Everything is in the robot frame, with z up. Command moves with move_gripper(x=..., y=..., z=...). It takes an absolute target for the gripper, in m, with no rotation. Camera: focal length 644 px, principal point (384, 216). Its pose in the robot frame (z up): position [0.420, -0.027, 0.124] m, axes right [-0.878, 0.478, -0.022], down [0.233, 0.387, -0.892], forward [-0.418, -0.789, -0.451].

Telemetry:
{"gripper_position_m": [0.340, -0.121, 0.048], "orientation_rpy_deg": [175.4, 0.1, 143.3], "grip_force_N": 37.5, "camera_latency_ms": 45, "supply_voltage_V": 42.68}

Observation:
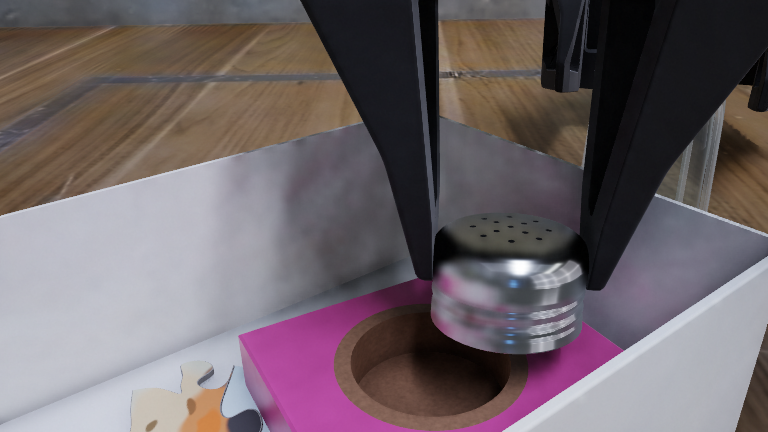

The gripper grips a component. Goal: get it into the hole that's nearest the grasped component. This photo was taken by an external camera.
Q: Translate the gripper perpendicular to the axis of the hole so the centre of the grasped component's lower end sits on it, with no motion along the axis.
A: move_gripper(x=0.355, y=-0.129, z=0.048)
